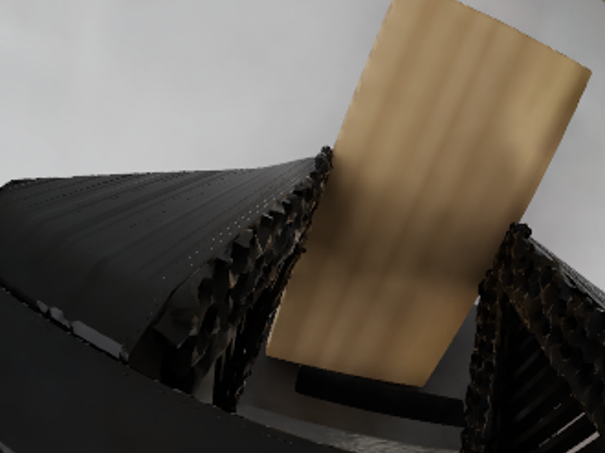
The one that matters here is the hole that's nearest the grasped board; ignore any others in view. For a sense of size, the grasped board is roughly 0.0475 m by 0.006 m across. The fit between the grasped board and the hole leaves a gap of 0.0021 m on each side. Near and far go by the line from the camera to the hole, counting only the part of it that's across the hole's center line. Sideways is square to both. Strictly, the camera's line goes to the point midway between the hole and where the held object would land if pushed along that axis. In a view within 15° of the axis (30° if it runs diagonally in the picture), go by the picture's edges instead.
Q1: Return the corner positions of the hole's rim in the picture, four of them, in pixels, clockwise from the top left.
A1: (300, 362), (463, 399), (465, 427), (293, 392)

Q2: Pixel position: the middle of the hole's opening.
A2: (384, 399)

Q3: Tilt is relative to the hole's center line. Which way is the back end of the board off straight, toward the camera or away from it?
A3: Away from the camera, by 12°.

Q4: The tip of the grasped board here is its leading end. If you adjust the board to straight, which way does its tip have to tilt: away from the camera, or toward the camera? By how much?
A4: Away from the camera, 12 degrees

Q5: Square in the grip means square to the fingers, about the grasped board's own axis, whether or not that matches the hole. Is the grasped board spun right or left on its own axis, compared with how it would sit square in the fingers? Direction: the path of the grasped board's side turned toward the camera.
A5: Right

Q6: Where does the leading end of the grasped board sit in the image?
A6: (346, 367)

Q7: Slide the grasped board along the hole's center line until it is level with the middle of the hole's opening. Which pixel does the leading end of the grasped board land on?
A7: (345, 370)

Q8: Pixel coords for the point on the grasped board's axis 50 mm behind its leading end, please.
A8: (415, 222)

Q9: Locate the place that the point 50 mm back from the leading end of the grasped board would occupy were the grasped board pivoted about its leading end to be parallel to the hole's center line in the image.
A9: (417, 251)

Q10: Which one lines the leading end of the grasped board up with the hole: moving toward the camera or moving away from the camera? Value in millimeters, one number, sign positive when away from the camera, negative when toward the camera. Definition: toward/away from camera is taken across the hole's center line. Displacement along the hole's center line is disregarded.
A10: -1

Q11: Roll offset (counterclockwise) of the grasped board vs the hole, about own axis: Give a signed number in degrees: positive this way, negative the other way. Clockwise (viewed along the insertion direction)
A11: 5

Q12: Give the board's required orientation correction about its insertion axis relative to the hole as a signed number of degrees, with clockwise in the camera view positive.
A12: 5°
